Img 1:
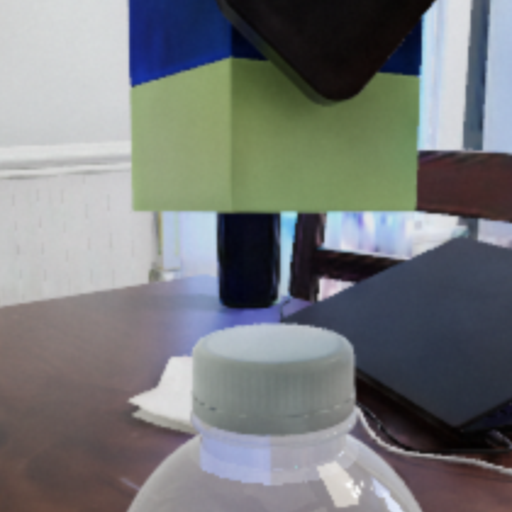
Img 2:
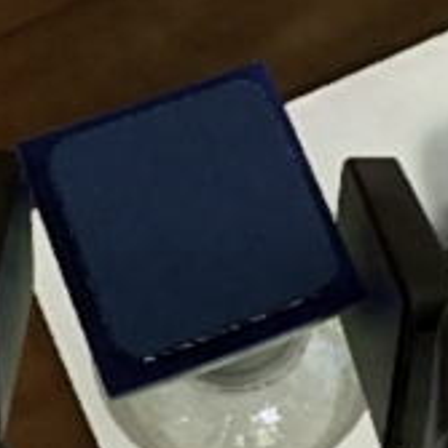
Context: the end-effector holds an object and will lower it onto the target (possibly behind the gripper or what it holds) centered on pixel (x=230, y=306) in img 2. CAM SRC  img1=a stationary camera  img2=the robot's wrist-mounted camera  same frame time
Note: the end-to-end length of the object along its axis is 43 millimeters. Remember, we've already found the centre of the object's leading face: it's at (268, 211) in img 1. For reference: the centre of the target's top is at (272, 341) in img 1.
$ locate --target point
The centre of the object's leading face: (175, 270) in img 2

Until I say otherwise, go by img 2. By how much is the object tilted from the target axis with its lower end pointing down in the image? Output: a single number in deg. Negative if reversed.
-2

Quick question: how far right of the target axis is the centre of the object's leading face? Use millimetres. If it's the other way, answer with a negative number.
-7.5

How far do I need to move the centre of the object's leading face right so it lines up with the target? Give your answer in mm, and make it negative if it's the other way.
+7.5

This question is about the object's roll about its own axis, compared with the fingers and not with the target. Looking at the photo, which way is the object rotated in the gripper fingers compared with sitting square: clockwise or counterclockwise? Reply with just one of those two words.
counterclockwise

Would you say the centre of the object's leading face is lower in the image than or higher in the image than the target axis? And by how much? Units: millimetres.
Higher, 2.0 mm

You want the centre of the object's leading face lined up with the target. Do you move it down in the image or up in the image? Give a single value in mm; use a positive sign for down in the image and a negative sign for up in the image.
+2.0

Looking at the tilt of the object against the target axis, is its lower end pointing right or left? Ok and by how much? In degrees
Left, 7°

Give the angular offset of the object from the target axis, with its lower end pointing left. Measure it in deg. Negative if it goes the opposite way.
+7
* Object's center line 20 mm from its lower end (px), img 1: (269, 76)
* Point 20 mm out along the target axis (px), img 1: (271, 225)
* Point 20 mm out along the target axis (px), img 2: (226, 287)
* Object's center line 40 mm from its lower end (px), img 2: (190, 219)
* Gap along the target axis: 23.2 mm
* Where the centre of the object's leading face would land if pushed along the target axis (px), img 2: (186, 295)
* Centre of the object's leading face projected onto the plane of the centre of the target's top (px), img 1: (269, 355)

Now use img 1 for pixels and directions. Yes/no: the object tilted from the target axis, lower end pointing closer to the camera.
Yes

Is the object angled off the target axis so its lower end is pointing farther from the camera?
No
